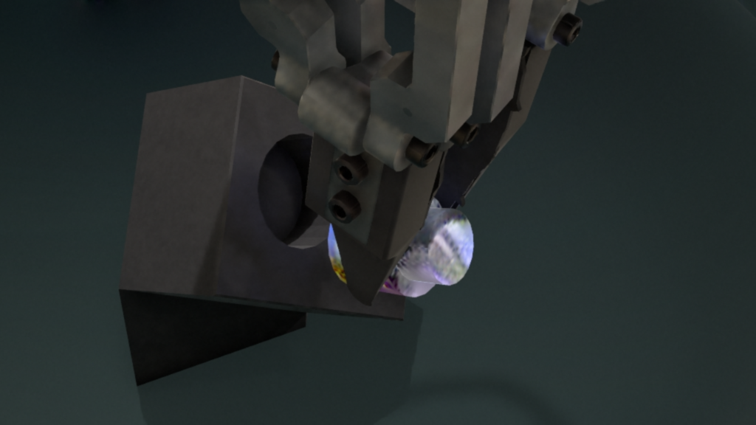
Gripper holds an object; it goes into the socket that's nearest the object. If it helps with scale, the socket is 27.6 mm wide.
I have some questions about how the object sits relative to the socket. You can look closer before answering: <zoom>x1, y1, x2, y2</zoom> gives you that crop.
<zoom>130, 50, 490, 410</zoom>
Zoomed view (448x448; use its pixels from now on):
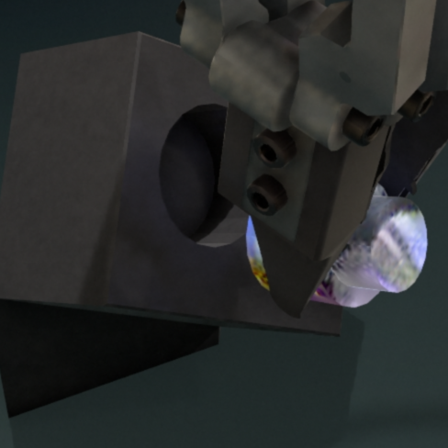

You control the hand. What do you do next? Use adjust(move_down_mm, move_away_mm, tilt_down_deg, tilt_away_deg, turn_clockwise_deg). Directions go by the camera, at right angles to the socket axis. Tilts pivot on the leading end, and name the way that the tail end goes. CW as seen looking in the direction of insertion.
adjust(-11.4, 1.0, -4, -3, 0)

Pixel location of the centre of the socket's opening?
(214, 175)

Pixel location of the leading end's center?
(283, 234)

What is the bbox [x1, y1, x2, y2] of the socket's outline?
[158, 103, 266, 247]

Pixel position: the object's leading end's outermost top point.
(285, 173)

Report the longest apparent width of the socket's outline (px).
144

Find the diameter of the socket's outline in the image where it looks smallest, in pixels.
107

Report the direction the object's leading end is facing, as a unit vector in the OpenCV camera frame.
[-0.76, -0.05, 0.65]

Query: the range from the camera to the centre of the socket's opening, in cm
22.4 cm

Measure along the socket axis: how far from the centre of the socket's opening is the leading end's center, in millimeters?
19 mm

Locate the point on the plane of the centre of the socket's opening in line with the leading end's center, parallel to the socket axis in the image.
(212, 234)

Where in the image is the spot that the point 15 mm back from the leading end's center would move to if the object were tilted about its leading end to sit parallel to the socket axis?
(345, 234)

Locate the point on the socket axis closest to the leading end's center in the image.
(286, 171)
